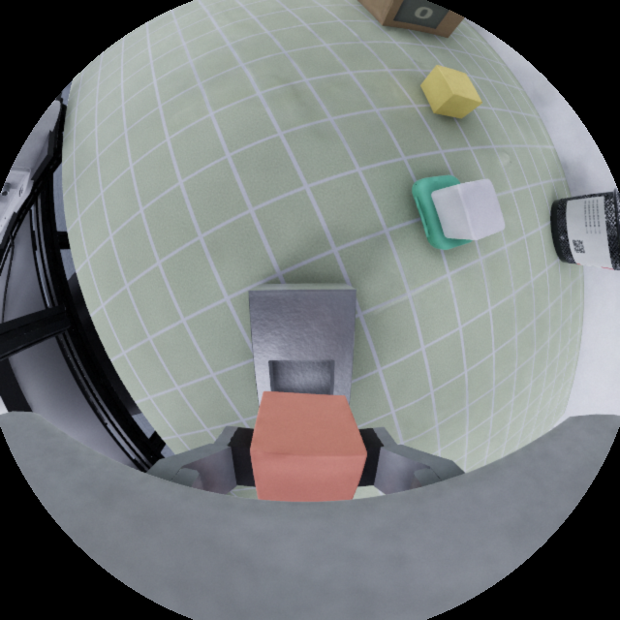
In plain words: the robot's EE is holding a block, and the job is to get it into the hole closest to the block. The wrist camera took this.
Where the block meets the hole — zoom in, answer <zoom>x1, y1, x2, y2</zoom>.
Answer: <zoom>220, 280, 430, 490</zoom>
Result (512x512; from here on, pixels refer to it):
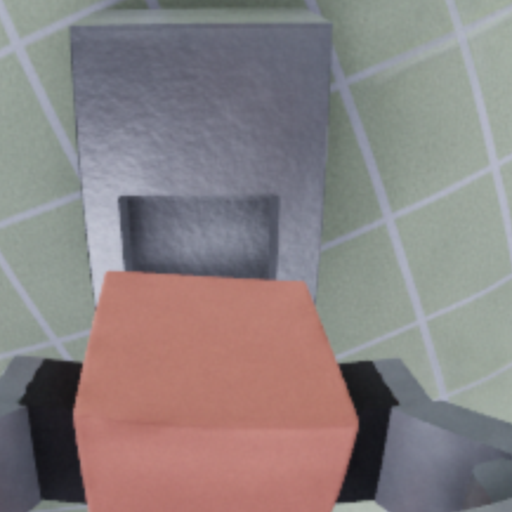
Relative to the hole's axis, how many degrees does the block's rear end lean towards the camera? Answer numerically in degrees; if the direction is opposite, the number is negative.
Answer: +1
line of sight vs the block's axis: 40 degrees
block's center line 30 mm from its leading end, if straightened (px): (206, 483)
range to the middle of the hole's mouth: 13.5 cm
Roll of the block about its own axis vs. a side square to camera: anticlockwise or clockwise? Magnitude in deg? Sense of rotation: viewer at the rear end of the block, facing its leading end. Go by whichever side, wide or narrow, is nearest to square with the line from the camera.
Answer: clockwise, 3 degrees
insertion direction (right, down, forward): [-0.04, -0.21, 0.98]
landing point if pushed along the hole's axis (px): (199, 258)
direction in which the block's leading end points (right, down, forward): [-0.03, -0.20, 0.98]
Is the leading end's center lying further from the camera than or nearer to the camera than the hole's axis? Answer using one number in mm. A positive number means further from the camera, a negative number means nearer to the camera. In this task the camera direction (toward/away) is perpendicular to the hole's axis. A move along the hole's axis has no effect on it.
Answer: -2.0
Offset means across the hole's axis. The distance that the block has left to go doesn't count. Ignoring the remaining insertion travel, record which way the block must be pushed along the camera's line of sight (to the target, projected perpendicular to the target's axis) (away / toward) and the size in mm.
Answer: Away, 2.0 mm
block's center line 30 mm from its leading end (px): (204, 482)
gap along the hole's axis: 35.2 mm
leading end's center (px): (202, 354)
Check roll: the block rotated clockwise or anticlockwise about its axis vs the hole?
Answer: clockwise
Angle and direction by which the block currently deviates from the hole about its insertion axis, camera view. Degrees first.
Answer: 4° clockwise
